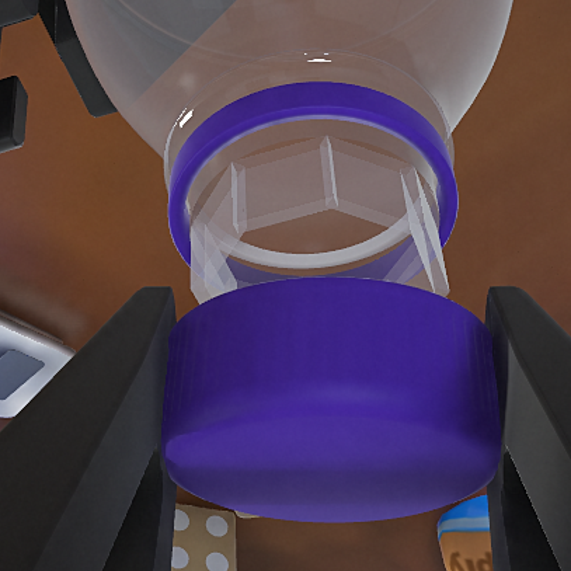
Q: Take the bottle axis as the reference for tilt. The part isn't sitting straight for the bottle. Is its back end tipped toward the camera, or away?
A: Away
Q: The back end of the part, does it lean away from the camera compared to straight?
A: Yes
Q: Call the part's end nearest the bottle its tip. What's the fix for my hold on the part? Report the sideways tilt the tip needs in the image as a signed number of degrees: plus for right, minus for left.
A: -4.4°
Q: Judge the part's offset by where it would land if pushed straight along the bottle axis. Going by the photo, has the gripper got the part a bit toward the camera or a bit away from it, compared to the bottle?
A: A bit away from the camera, 1 mm.
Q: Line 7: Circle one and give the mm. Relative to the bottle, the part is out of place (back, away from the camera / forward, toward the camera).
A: Back, away from the camera, 1 mm
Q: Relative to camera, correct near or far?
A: Near
